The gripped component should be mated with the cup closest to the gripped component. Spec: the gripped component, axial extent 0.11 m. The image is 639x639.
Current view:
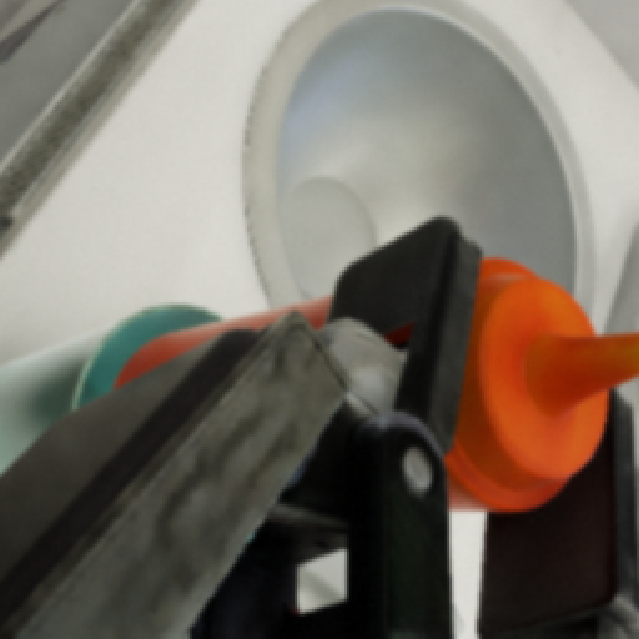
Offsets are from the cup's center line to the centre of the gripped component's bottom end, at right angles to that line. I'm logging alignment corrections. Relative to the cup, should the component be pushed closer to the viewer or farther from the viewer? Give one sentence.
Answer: It should be pushed farther from the viewer.
